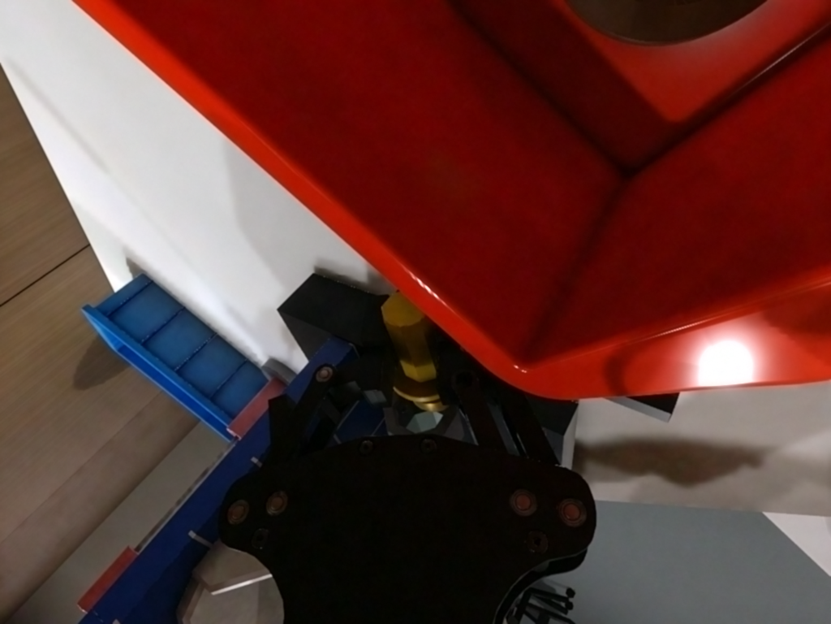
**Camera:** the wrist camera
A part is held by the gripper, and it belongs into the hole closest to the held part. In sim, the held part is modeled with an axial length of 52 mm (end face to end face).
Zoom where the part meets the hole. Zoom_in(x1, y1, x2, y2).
zoom_in(330, 260, 530, 460)
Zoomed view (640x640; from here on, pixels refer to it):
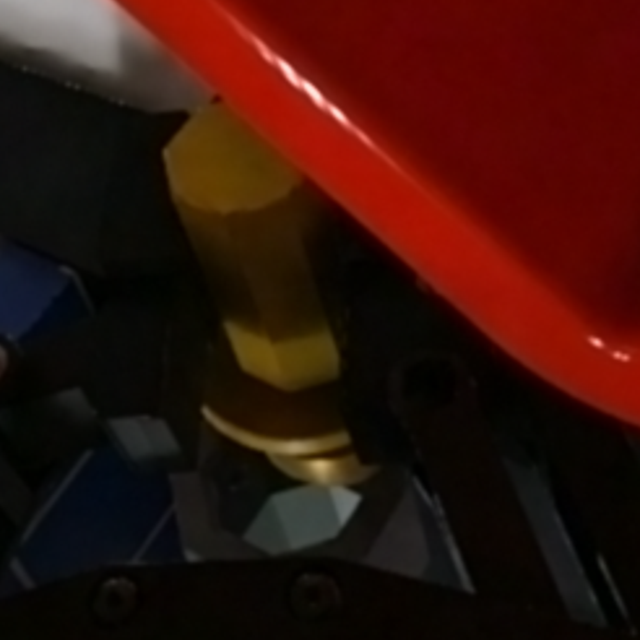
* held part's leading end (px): (338, 432)
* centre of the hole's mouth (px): (286, 474)
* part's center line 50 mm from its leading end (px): (246, 163)
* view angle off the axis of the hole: 32.5 deg
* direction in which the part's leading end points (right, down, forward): [0.21, 0.65, 0.73]
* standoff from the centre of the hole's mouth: 6.4 mm
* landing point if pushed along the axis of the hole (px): (347, 460)

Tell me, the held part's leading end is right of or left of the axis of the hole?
right

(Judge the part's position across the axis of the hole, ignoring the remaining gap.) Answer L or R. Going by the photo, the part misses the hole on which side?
R

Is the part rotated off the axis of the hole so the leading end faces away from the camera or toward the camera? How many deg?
away, 0.7 deg

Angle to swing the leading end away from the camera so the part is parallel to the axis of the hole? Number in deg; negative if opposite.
-0.7

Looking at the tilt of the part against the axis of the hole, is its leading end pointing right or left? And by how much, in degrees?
right, 1.1 deg
